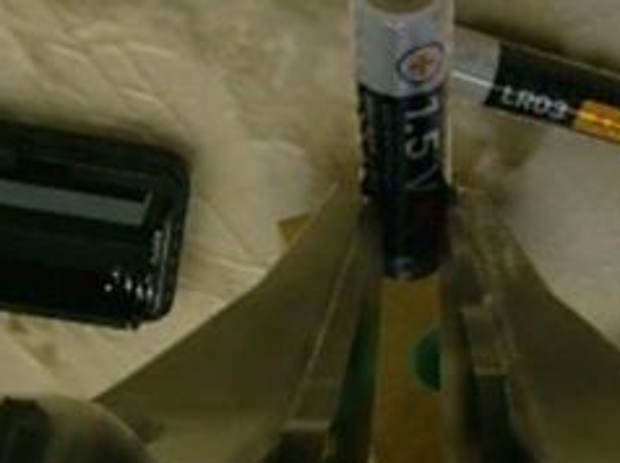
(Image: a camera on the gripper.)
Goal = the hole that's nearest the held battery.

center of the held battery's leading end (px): (406, 248)
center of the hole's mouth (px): (453, 359)
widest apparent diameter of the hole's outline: 81 px
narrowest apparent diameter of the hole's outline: 66 px
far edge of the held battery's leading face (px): (407, 214)
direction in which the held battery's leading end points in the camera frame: [-0.01, 0.76, 0.65]
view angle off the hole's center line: 39.5 degrees

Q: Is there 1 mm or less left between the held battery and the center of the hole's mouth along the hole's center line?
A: no
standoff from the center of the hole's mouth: 23 mm
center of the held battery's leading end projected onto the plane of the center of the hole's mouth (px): (407, 373)

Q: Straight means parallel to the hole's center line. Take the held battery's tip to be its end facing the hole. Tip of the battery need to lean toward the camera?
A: Yes

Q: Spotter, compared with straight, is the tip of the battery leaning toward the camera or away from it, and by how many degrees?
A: Away from the camera, 8.6°

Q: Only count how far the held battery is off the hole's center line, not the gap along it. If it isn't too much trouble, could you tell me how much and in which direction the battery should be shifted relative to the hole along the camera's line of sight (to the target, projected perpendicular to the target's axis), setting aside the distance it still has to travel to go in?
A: 2 mm away from the camera

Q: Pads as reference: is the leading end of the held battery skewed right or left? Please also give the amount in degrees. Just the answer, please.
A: 1.3 degrees right

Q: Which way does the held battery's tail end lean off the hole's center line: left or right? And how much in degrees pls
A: 0.3 degrees left
